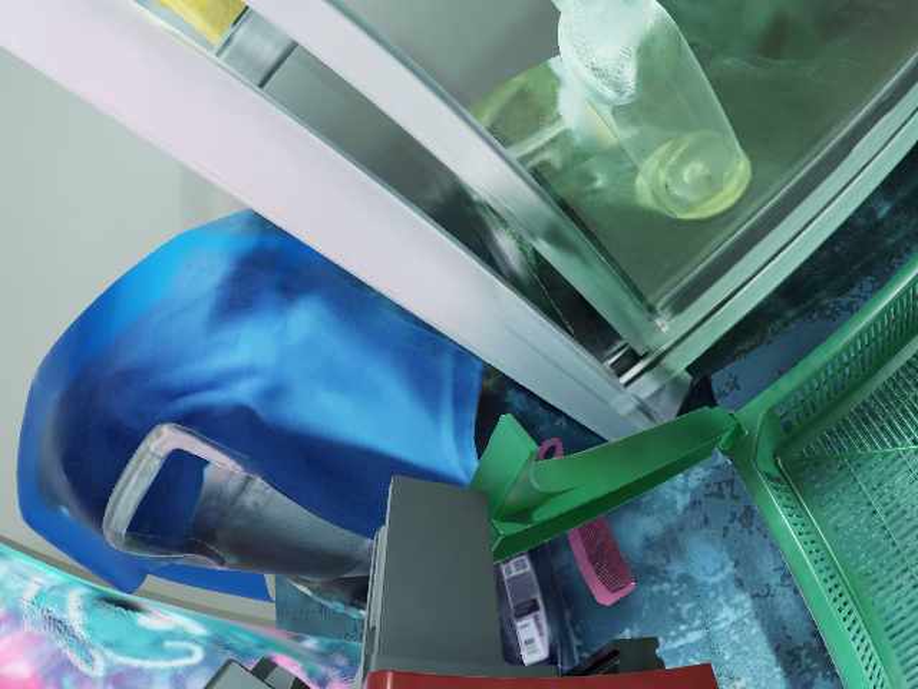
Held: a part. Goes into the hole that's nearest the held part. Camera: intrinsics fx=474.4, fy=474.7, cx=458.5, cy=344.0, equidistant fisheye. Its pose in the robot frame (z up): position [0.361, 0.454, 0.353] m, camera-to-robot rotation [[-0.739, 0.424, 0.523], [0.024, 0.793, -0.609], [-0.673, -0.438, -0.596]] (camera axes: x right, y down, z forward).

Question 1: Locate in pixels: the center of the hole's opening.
(726, 431)

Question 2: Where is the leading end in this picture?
(721, 424)

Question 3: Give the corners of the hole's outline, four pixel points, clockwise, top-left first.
(708, 428), (731, 411), (745, 433), (722, 450)

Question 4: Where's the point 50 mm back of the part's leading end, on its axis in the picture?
(682, 443)

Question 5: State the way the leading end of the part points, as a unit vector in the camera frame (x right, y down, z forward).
[0.82, -0.07, 0.56]

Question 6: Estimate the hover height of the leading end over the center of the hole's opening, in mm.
18.5 mm

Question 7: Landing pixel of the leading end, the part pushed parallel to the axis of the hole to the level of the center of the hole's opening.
(727, 433)

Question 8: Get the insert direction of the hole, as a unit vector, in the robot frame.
[0.00, 0.00, -1.00]

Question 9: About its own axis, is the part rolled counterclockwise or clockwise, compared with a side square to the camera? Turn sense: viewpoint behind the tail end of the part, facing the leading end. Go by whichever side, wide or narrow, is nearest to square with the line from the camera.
Counterclockwise

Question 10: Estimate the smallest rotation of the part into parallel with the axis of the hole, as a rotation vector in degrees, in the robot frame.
[23, -20, 0]

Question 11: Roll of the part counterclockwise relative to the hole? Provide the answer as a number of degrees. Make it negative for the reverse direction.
11

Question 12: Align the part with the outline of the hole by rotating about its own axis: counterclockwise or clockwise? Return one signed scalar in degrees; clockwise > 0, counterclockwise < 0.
11

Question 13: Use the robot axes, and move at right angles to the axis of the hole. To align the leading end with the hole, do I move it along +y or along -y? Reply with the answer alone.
-y

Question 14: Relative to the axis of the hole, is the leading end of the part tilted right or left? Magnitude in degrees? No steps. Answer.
Right, 19 degrees

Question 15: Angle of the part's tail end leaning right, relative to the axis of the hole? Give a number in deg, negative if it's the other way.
-19

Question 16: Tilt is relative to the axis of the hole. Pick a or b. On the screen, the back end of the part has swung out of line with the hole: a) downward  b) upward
a
